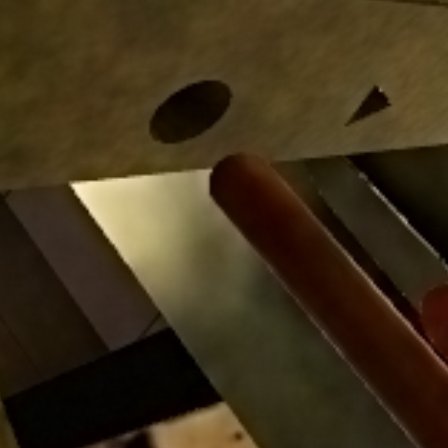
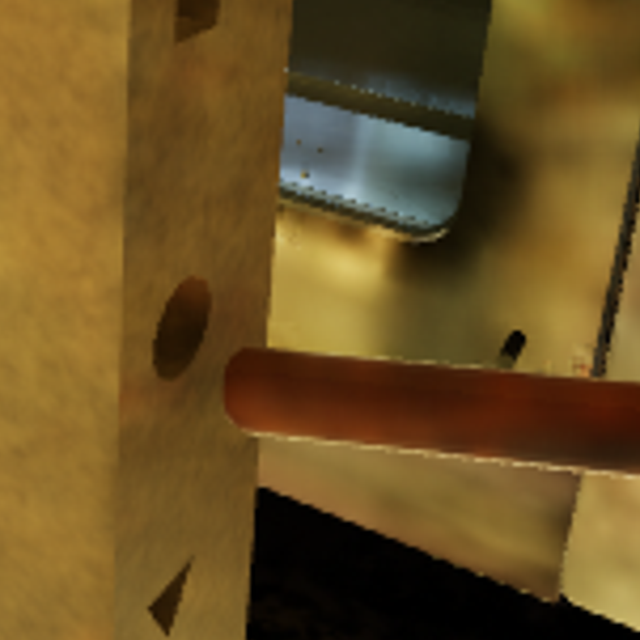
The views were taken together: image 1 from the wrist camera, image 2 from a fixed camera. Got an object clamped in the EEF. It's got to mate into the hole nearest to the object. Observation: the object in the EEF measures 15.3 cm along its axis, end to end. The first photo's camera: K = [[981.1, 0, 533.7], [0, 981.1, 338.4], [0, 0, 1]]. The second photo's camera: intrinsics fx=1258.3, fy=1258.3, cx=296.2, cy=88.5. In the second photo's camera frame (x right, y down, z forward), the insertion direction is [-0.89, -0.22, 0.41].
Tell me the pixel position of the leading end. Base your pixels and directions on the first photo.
(232, 172)
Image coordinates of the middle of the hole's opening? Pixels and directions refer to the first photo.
(191, 112)
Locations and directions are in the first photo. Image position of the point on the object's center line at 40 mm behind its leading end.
(404, 377)
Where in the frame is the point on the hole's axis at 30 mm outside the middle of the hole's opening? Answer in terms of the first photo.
(322, 285)
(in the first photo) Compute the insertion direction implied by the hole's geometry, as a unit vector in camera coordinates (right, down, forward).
[-0.62, -0.78, 0.14]
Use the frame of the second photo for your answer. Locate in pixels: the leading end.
(232, 386)
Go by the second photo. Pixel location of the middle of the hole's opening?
(182, 327)
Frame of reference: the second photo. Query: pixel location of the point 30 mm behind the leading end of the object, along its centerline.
(511, 413)
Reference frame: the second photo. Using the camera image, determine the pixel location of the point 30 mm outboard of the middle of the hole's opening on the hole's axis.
(432, 416)
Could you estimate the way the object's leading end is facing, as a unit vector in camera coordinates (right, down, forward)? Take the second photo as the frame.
[-0.95, -0.02, 0.30]
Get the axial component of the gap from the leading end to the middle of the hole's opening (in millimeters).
8.3 mm
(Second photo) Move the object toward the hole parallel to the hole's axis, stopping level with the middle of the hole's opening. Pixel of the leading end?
(167, 362)
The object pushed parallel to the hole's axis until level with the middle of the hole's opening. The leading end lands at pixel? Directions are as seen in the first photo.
(197, 127)
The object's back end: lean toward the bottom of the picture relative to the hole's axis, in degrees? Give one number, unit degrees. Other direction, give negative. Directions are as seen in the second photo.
-13
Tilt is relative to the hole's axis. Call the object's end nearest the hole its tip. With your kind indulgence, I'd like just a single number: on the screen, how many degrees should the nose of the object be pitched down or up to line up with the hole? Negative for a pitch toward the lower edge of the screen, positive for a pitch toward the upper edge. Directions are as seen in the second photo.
+13°
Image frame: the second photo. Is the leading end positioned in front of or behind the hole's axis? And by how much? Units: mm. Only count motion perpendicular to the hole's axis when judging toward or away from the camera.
In front, 0.7 mm
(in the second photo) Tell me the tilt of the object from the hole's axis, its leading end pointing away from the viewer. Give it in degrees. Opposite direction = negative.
-3
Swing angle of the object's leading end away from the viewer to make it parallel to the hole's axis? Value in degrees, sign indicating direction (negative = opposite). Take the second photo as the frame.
3
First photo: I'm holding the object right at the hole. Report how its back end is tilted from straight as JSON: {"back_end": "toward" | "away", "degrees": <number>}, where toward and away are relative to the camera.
{"back_end": "toward", "degrees": 14}
